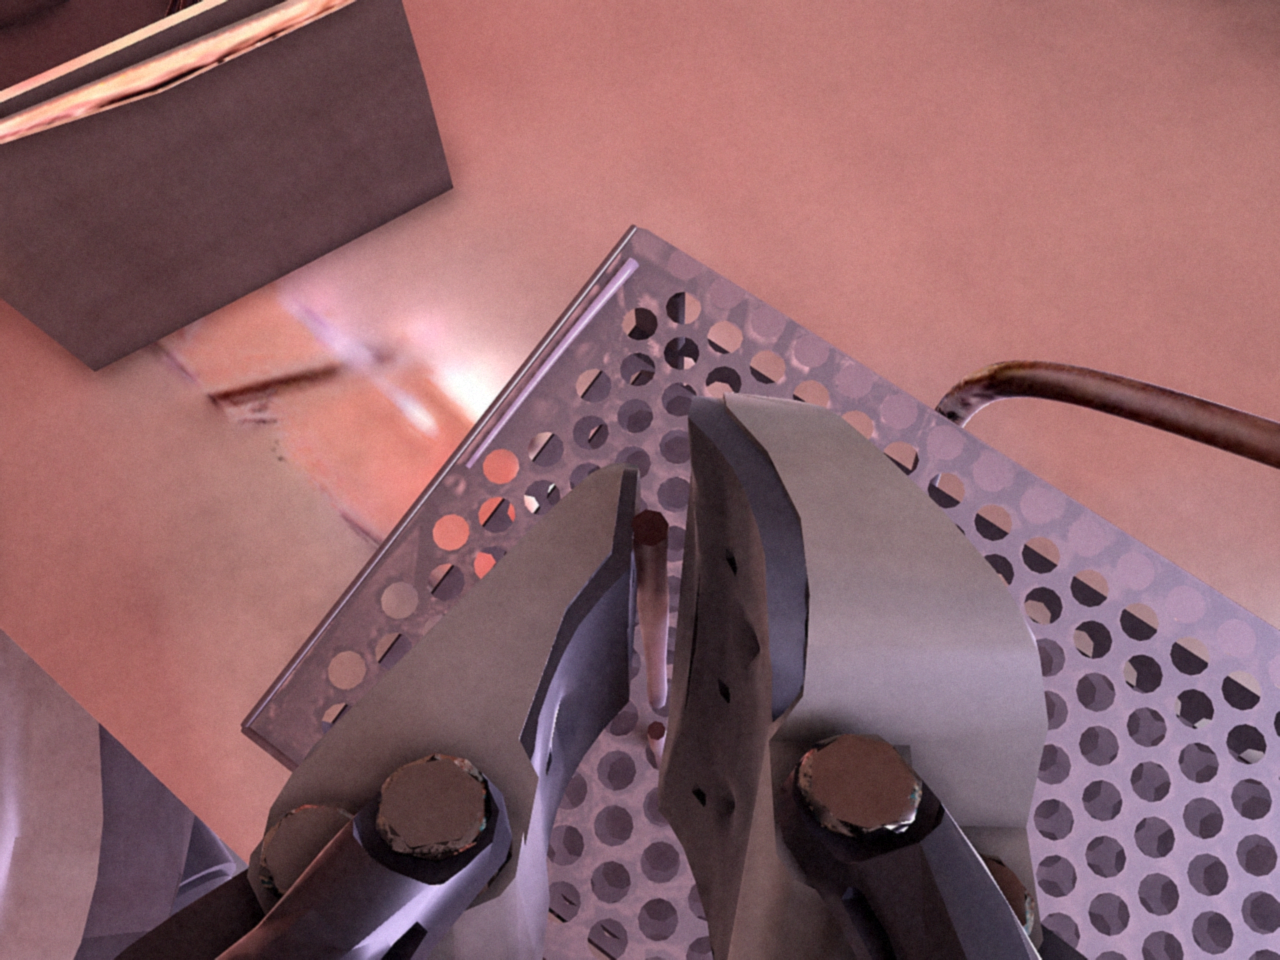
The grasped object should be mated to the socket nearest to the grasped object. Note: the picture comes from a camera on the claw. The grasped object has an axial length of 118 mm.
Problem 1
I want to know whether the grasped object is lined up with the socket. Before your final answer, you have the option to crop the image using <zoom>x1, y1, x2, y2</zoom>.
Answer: <zoom>600, 660, 700, 760</zoom>
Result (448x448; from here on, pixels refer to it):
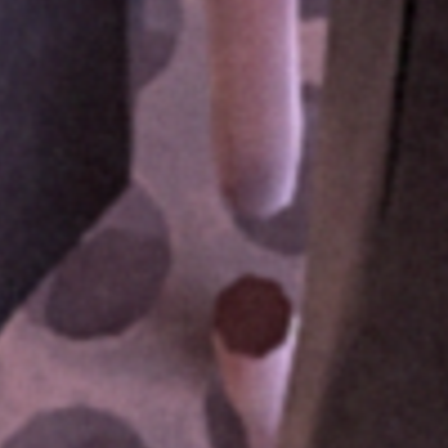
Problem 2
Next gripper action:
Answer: Swing the grasped object's rear end 3 degrees toward the bottom of the picture, pivoting on its leading end. Shift the grasped object 1.7 mm right and 2.4 mm toward the top of the picture. Then slide it straight in.
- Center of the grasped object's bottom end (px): [257, 179]
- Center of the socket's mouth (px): [301, 170]
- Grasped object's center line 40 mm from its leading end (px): [250, 23]
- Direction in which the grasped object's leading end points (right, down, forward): [0.02, 0.31, 0.95]
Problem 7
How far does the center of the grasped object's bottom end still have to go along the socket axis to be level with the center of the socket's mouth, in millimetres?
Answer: Hard to tell from nearly end-on: about 18 to 44 mm. A side view would help.
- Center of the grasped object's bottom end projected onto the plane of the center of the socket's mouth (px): [265, 222]
